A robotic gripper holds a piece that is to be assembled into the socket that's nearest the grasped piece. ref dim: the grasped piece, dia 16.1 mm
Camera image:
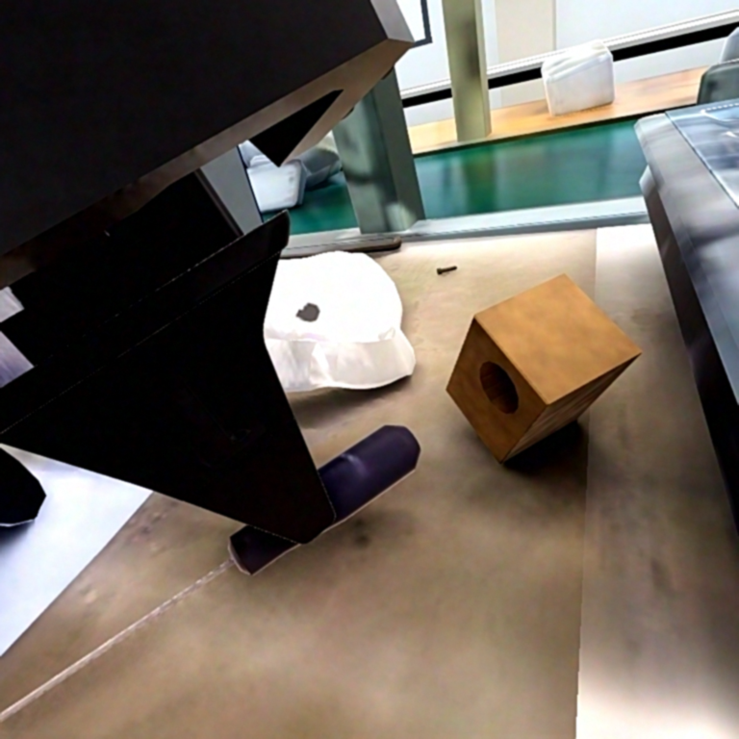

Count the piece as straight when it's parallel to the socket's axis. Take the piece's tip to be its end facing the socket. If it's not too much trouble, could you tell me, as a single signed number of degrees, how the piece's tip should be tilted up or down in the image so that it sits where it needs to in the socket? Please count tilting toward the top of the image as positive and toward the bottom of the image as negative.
-6°
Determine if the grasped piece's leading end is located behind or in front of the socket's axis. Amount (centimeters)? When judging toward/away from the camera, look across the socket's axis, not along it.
behind, 1.0 cm
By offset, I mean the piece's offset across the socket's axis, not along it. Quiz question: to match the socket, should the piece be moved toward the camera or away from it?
Toward it
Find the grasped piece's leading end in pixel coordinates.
[410, 439]
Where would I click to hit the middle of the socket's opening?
[498, 387]
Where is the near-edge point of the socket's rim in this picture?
[511, 380]
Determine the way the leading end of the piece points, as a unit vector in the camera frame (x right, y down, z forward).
[0.82, -0.50, 0.29]
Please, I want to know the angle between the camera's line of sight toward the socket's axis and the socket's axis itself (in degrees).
61°
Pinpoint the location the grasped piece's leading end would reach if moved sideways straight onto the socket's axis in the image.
[418, 429]
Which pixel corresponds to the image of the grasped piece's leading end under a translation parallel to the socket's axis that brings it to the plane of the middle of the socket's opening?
[486, 399]
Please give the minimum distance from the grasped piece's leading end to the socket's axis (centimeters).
1.0 cm
